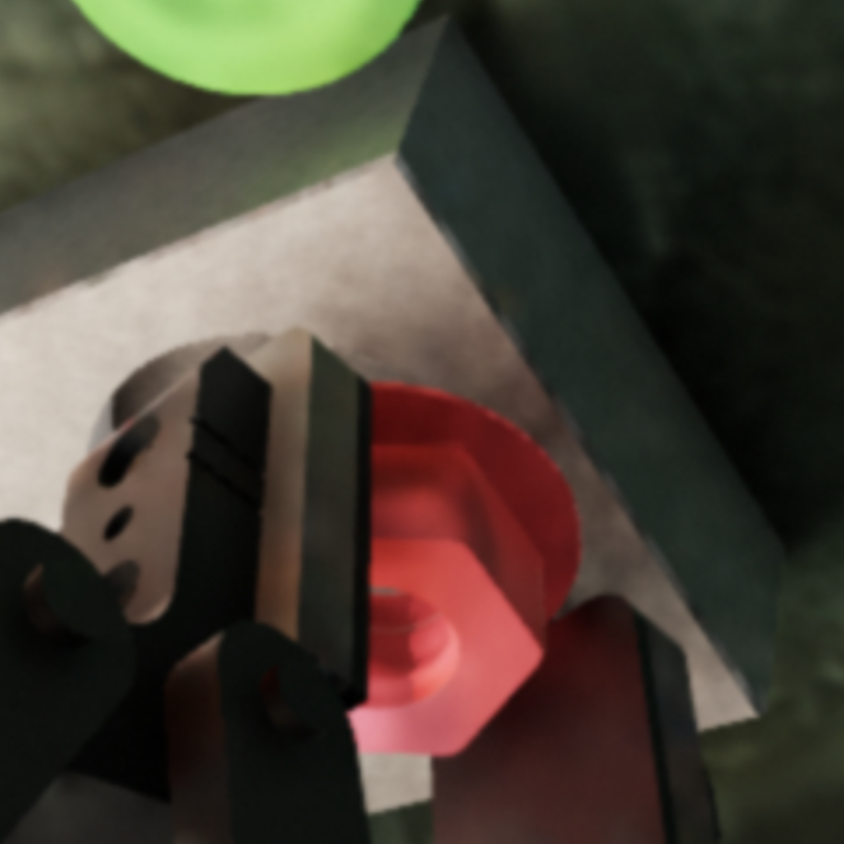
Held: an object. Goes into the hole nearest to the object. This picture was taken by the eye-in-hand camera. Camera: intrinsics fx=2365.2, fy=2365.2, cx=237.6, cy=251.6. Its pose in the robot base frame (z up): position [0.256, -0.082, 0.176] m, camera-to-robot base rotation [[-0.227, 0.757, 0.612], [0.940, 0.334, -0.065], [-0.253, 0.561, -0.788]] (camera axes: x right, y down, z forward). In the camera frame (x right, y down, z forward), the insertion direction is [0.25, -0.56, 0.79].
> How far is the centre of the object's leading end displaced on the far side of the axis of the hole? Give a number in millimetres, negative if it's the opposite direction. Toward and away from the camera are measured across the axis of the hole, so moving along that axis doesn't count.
-9
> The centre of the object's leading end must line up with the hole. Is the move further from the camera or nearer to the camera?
further
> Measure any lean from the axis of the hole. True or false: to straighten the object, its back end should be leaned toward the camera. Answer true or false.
false
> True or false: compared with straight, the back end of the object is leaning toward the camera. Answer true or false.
true
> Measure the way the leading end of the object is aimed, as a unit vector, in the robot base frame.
[0.04, -0.17, -0.98]
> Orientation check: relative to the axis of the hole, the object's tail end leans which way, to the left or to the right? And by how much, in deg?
10° right
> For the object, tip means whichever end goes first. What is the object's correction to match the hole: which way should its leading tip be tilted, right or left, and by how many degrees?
Right, 10 degrees
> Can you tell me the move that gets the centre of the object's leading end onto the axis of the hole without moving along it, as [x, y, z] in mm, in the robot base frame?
[9.6, -7.1, 0.0]
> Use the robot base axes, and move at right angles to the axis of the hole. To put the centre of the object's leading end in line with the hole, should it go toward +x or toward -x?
+x
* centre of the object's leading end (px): (379,536)
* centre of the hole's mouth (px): (296,512)
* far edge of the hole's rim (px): (249,658)
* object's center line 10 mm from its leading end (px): (375,621)
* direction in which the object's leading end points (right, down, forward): [0.08, -0.57, 0.81]
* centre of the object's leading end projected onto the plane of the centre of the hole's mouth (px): (401,463)
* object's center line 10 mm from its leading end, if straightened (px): (352,618)
